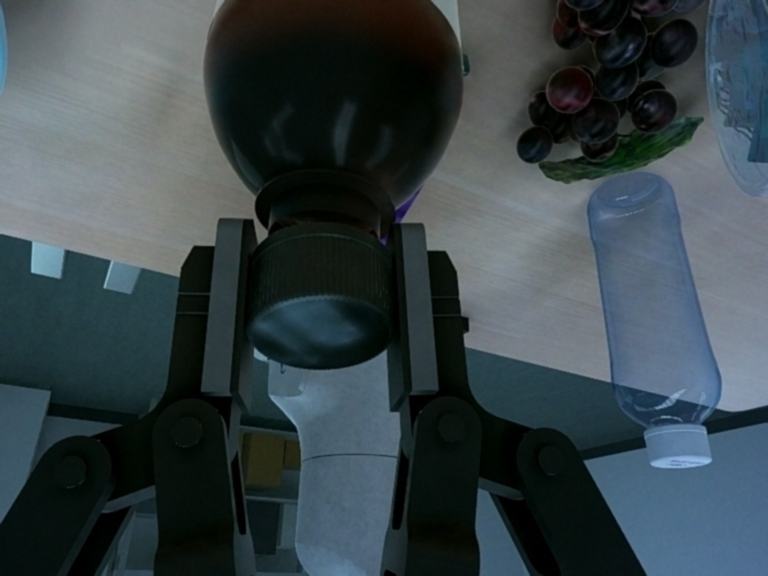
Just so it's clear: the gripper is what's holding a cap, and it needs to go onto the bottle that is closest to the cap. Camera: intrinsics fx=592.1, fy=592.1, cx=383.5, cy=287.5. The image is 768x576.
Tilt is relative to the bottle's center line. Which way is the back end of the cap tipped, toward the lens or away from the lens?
Toward the lens

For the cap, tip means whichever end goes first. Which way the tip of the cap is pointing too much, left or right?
It points too much to the left.

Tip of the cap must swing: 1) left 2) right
2

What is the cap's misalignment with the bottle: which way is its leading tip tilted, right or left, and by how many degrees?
Left, 3 degrees
